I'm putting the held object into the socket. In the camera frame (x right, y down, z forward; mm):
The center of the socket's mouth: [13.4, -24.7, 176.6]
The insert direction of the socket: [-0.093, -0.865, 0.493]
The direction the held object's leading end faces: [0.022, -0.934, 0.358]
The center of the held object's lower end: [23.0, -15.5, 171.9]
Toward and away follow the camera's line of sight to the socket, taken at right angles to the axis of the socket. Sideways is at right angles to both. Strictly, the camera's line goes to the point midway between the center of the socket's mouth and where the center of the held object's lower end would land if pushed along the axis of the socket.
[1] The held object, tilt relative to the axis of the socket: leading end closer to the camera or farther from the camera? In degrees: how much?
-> 7 degrees closer
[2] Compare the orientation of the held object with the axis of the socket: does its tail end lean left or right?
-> left
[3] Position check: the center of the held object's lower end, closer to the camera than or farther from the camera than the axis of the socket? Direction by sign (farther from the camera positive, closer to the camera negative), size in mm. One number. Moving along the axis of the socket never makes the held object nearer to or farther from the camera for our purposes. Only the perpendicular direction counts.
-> +2.1
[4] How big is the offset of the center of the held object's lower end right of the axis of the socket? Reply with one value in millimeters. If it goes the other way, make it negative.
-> +8.4
